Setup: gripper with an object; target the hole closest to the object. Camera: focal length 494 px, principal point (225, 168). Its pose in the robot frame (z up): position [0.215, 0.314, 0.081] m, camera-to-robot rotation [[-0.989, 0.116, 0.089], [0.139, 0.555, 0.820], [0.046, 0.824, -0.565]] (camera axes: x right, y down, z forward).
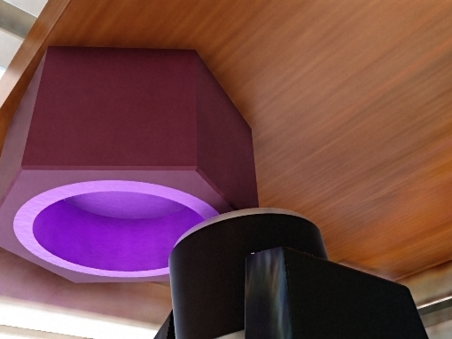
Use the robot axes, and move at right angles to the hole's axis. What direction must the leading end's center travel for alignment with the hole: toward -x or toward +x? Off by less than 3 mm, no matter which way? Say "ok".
+x
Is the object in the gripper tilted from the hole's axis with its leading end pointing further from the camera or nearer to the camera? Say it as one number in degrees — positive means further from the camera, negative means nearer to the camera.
1
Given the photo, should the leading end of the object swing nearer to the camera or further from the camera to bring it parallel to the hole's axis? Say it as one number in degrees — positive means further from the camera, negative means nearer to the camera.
-1
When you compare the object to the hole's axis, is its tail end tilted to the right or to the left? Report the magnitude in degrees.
6° right
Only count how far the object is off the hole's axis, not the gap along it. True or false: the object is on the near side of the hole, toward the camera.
True
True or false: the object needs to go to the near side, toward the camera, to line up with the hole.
False
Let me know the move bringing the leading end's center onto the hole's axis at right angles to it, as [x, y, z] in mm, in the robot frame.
[26.1, -1.1, 0.0]
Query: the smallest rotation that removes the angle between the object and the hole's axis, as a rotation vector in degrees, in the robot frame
[0, 6, 0]
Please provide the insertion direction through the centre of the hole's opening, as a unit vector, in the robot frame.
[0.00, 0.00, -1.00]
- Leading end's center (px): (243, 242)
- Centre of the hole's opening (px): (124, 237)
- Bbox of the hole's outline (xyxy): [32, 191, 210, 271]
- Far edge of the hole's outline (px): (131, 271)
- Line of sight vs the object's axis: 64°
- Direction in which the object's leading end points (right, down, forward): [-0.15, -0.81, 0.56]
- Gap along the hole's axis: 3.7 mm
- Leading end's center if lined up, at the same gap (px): (122, 252)
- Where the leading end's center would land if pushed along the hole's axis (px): (242, 226)
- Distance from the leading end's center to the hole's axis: 26.1 mm
